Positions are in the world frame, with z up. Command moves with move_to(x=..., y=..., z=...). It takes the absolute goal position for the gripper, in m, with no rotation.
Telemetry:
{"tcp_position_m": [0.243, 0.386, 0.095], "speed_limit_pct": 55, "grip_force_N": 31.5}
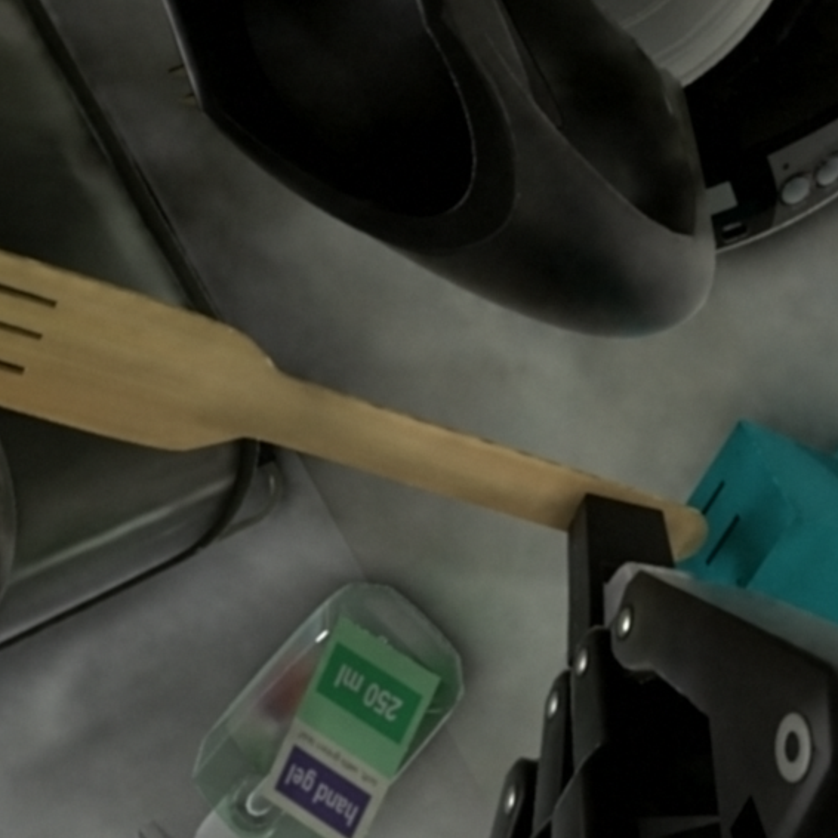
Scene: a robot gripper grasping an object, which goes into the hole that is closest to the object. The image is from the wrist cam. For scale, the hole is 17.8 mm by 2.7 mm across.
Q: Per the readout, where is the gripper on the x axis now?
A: 0.243 m
